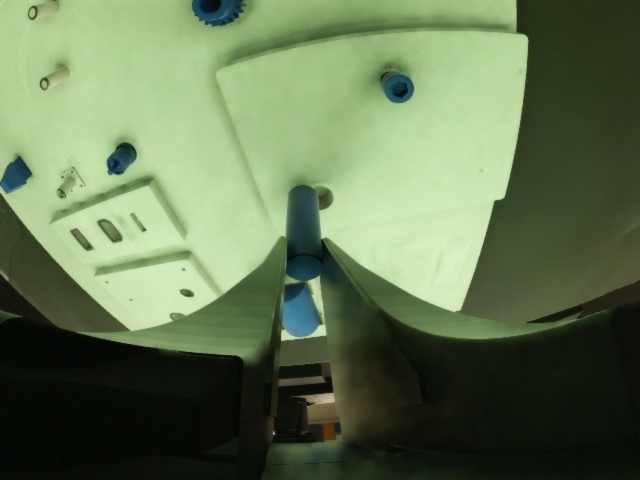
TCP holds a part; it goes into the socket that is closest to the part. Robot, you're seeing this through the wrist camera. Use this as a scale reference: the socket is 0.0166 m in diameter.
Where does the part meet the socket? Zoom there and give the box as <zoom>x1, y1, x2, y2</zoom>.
<zoom>220, 150, 380, 310</zoom>
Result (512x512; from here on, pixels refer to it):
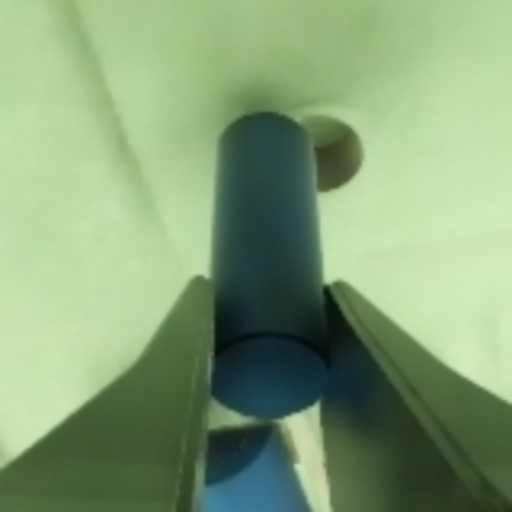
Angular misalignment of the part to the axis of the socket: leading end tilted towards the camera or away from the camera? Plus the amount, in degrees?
3° away
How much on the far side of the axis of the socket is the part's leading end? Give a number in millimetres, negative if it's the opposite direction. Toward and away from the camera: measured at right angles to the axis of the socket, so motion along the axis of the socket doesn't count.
-6.0
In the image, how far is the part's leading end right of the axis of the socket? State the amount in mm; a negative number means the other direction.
-8.3
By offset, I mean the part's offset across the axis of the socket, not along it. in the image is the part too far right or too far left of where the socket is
too far left
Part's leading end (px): (265, 151)
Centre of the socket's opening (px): (314, 155)
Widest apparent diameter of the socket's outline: 97 px
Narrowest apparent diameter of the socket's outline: 77 px
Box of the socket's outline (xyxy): [266, 115, 363, 192]
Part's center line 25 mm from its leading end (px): (266, 249)
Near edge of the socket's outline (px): (313, 115)
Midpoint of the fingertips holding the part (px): (260, 299)
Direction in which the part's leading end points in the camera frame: [-0.05, -0.67, 0.74]
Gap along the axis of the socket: 6.2 mm
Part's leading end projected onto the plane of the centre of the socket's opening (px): (264, 129)
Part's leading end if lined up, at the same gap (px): (316, 178)
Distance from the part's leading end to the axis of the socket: 10.3 mm
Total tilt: 3°
